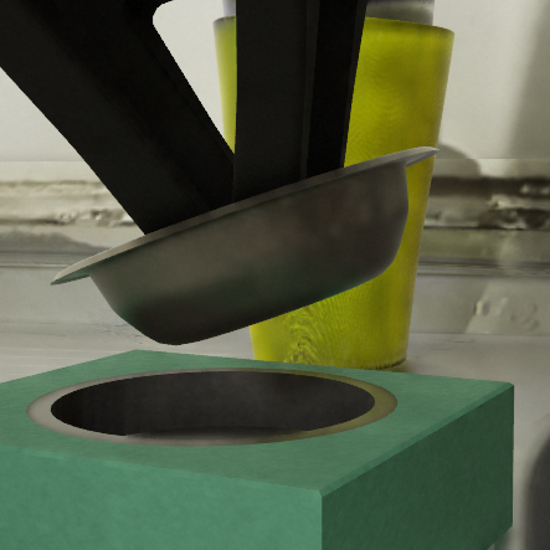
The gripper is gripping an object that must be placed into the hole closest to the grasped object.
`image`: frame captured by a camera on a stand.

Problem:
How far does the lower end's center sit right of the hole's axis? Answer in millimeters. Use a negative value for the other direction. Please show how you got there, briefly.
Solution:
Lower end at (280, 310), hole at (215, 400)
Gap along the axis ≈ 15.2 mm
Pushed straight in, it lands at (280, 398)
Its miss has a component of 65.5 px right
Scale that way ≈ 5.84 px/mm
Offset = 65.5 / 5.84 = 11.2 mm
=> 11.2
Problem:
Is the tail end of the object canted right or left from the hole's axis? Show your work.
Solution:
Lower end at (280, 310)
10 mm back along its center line: (261, 255)
If it were straight, that would be at (279, 252)
The difference has a component of 18.7 px left
At about 5.85 px/mm, that's 18.7 / 5.85 = 3.2 mm
Its tail end leans asin(3.2 / 10) = 19° that way, so its lower end points right
=> Left
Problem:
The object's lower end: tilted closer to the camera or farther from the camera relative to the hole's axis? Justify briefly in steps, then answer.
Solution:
If it were straight, the object would be seen about 82° from end-on
It's seen about 88° from end-on
Its tail end leans 88 - 82 = 6° farther from the camera, so its lower end points closer to the camera
=> Closer
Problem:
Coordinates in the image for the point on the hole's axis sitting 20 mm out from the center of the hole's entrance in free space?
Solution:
(213, 284)
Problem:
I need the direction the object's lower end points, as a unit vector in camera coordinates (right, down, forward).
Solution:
[0.33, 0.94, 0.02]
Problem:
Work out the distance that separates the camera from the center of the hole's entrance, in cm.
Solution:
19.6 cm
